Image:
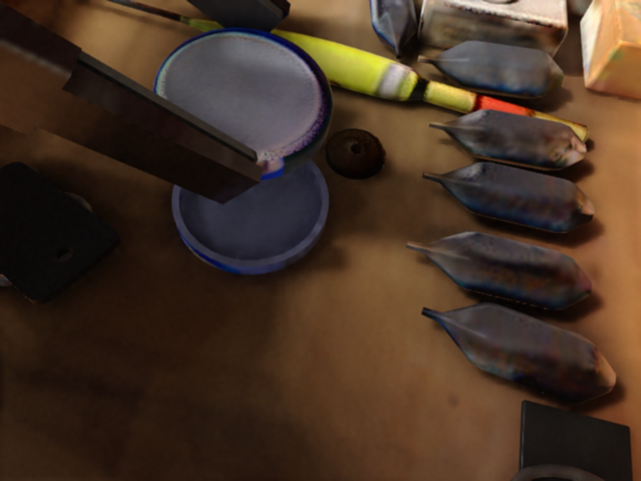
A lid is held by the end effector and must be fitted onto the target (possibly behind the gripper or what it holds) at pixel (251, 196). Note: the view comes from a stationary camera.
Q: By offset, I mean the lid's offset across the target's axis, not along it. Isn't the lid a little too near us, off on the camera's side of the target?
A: No
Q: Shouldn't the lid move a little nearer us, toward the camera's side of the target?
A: Yes
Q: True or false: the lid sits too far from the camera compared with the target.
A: True
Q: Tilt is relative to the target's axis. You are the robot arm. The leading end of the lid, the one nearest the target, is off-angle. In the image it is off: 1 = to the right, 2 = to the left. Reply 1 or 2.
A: 2
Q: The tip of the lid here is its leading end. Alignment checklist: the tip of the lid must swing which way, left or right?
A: right
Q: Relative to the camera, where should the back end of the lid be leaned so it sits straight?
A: Away from the camera
